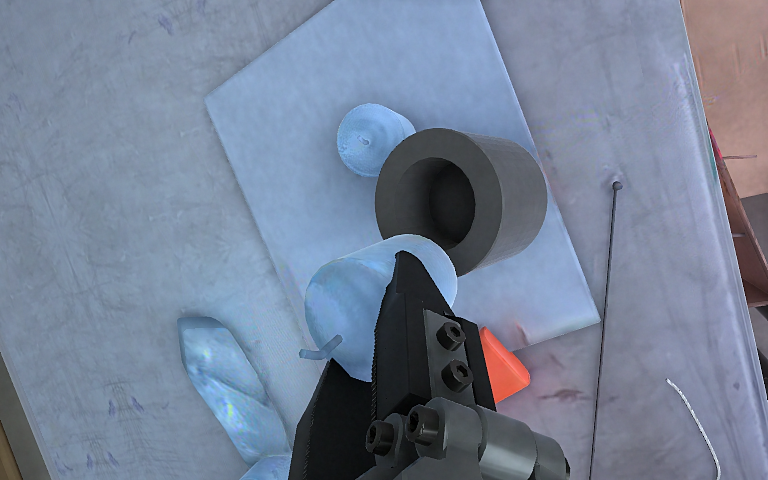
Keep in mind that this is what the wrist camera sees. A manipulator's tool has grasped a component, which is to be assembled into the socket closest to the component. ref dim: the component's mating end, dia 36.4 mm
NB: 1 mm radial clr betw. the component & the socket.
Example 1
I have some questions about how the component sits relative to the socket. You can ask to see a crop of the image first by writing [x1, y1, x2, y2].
[180, 10, 650, 480]
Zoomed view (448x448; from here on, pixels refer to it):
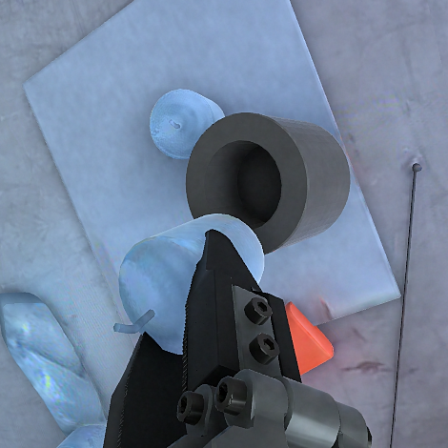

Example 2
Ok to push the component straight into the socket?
Not yet. Swing the component's tail end 9.5 deg up in the image and 7.1 deg away from the camera, pivoting on its leading end. Shift the component 25.7 mm up in the image and 1.7 mm away from the camera. Then slide it straight in.

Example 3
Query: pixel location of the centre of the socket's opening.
(240, 186)

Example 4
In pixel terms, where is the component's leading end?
(224, 255)

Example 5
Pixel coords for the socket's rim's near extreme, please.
(280, 175)

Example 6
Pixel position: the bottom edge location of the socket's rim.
(249, 230)

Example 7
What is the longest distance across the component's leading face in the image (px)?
88 px

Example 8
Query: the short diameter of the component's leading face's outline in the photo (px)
74 px

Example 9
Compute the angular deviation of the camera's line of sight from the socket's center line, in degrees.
32.2 deg

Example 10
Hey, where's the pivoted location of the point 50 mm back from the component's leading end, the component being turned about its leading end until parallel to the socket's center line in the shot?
(126, 285)

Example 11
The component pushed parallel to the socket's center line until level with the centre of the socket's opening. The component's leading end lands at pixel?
(255, 244)
